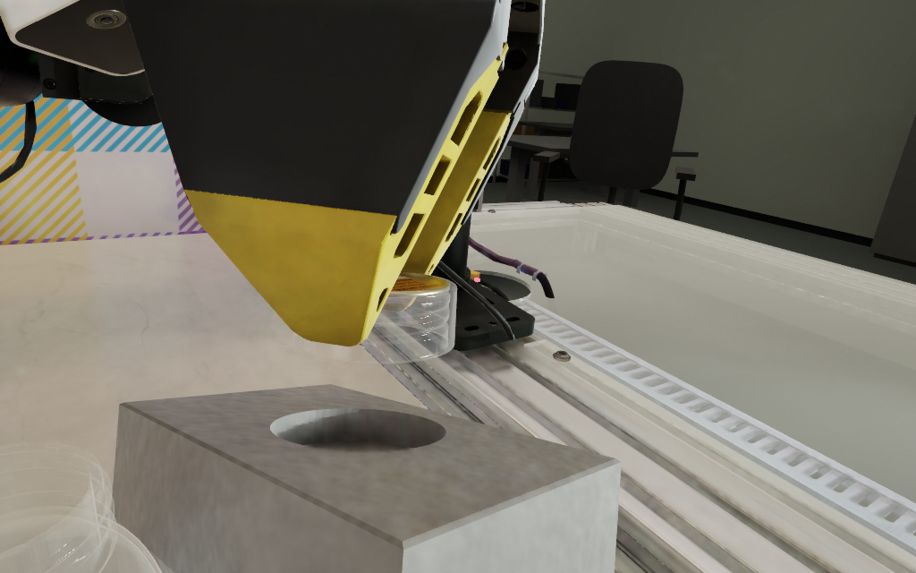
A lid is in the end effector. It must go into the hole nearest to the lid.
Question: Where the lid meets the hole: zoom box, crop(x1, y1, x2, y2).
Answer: crop(140, 170, 520, 550)
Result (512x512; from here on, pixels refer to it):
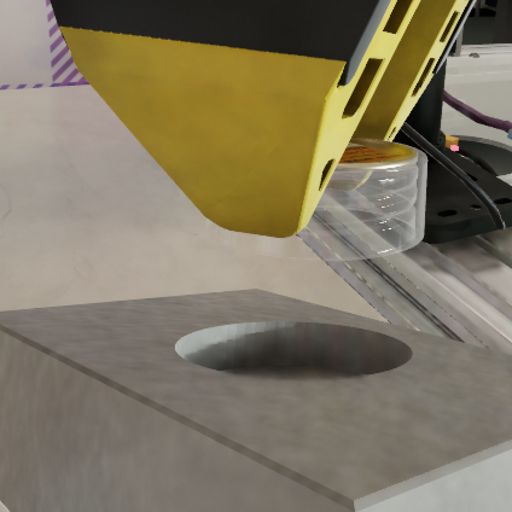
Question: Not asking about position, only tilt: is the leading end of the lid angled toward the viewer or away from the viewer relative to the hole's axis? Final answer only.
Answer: Away
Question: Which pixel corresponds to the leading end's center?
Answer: x=317, y=230
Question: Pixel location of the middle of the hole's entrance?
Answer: x=296, y=346
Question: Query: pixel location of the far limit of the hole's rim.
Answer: x=299, y=321
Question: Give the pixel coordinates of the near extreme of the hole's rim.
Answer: x=293, y=379
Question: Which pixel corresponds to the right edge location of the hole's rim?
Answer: x=411, y=350
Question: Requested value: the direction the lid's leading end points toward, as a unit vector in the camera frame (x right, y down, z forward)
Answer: [-0.06, 0.99, 0.16]
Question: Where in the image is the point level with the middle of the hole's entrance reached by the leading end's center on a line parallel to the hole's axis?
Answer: x=308, y=349
